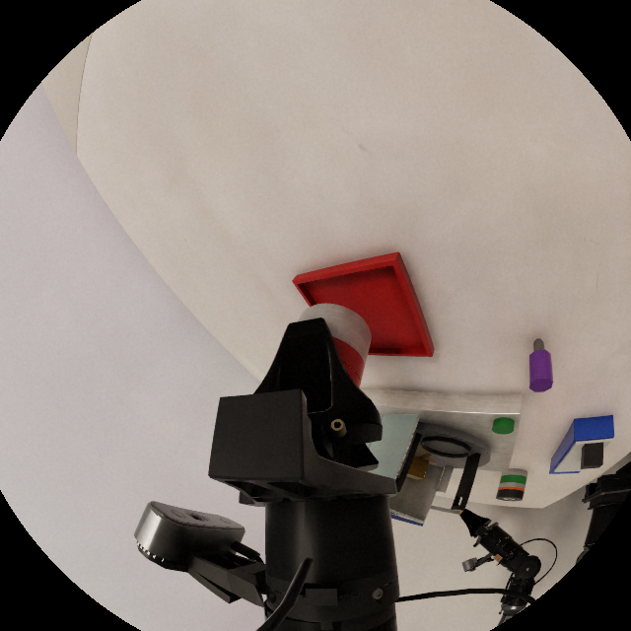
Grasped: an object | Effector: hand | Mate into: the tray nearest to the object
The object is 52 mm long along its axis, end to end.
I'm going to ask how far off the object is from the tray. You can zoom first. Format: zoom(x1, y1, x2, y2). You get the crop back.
zoom(230, 170, 480, 420)
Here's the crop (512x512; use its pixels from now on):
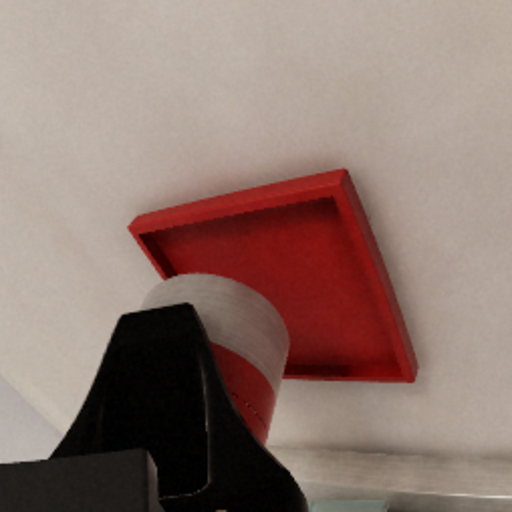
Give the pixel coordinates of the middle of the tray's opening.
[271, 305]
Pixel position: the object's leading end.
[215, 326]
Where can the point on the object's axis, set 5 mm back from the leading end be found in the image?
[211, 337]
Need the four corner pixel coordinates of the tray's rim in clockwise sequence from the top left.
[136, 234], [333, 194], [404, 378], [232, 373]
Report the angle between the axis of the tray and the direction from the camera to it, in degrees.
51.6°
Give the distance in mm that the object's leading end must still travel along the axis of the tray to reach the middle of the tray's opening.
22.3 mm
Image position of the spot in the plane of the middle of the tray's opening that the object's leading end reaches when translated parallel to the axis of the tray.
[241, 282]
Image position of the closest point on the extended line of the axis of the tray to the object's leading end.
[248, 350]
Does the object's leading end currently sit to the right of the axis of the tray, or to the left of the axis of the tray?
Left
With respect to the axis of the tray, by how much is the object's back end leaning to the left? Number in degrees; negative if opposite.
-8.8
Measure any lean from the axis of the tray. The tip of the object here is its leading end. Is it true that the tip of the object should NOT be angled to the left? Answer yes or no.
yes
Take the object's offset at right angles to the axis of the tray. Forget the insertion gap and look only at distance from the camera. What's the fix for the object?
Move it away from the camera.
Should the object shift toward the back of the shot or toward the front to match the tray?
Toward the back
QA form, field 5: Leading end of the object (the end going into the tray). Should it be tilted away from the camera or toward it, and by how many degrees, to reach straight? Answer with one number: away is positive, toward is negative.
-5.1°
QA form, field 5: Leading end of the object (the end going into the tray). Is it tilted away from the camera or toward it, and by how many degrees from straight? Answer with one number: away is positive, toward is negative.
5.1°
